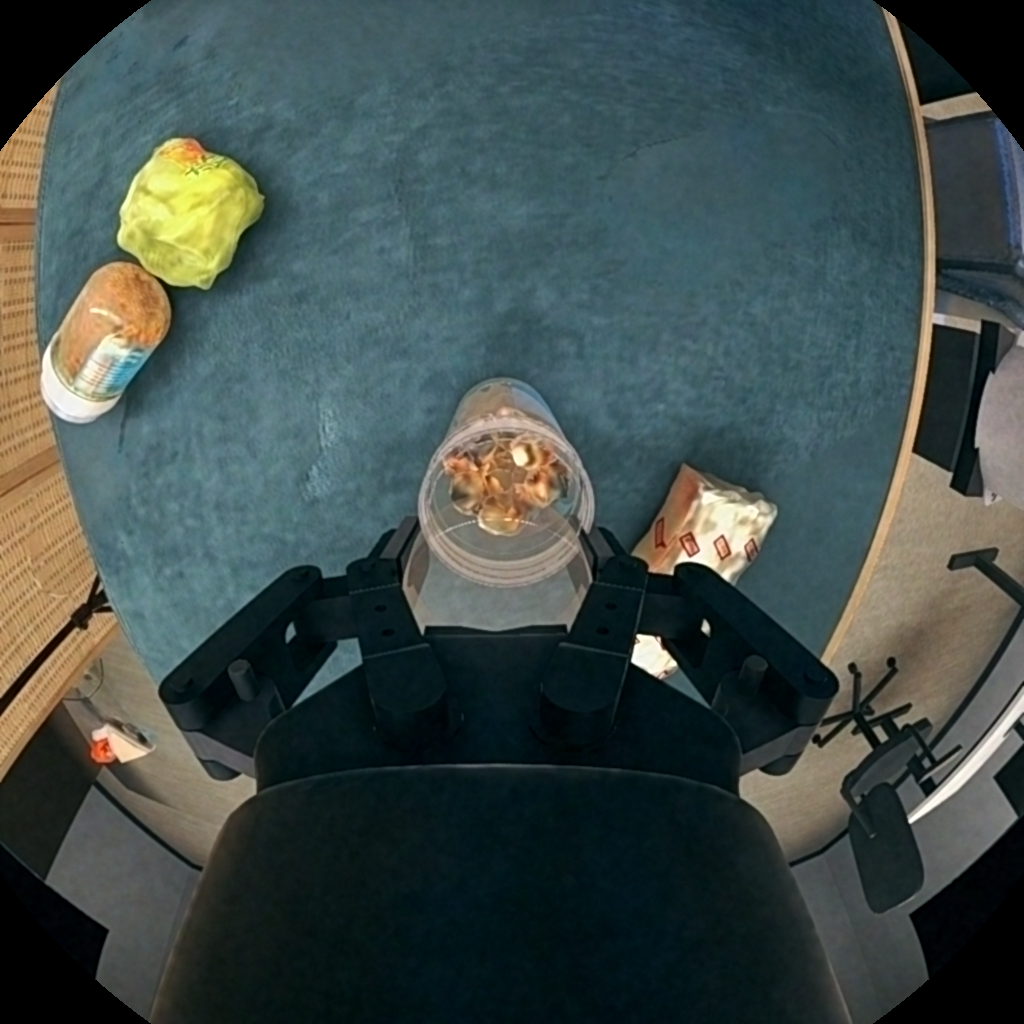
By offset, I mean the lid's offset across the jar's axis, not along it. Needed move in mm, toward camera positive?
17 mm

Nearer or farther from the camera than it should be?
farther

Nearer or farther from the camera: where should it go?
nearer

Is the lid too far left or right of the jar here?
left

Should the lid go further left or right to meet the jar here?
right

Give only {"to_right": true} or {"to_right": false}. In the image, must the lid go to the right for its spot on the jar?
{"to_right": true}
